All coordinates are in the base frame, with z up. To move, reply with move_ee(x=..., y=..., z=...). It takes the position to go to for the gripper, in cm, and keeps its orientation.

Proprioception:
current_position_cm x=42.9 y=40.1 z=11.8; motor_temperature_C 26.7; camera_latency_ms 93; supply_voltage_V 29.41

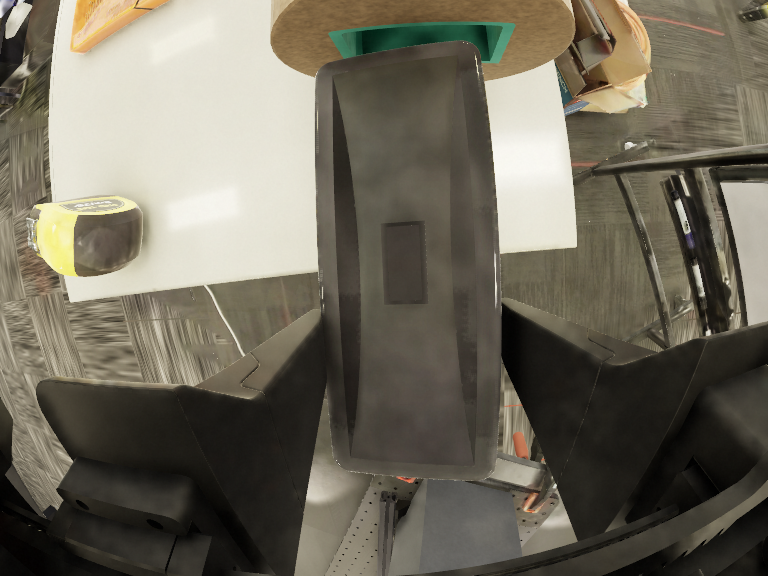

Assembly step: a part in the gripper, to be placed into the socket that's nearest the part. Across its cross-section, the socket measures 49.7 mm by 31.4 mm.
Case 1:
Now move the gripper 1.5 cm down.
move_ee(x=42.9, y=40.1, z=10.3)
